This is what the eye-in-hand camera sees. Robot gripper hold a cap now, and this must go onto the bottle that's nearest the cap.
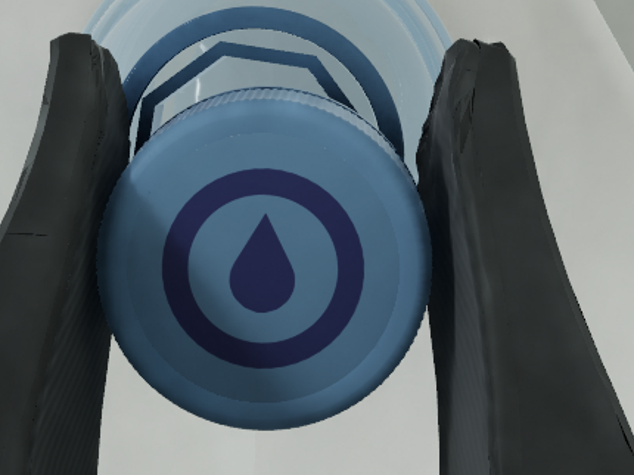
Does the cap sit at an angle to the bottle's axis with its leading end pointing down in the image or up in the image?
up
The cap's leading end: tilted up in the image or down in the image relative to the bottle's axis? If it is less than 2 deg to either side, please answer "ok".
up
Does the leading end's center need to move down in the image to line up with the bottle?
no
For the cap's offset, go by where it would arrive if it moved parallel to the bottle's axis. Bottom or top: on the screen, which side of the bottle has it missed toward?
bottom
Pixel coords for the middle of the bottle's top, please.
(249, 163)
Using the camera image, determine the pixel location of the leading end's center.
(268, 243)
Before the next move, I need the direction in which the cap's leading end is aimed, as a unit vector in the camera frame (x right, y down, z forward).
[0.04, -0.09, 1.00]
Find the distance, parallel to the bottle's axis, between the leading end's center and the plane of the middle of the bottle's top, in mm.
Unclear when looking along the axis: probably 0 to 8 mm. A side view would settle it.
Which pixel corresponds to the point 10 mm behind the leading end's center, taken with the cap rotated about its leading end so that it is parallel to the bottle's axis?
(266, 257)
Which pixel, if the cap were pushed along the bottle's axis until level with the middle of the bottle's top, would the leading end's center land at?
(269, 239)
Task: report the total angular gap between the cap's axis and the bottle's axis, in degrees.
3 deg
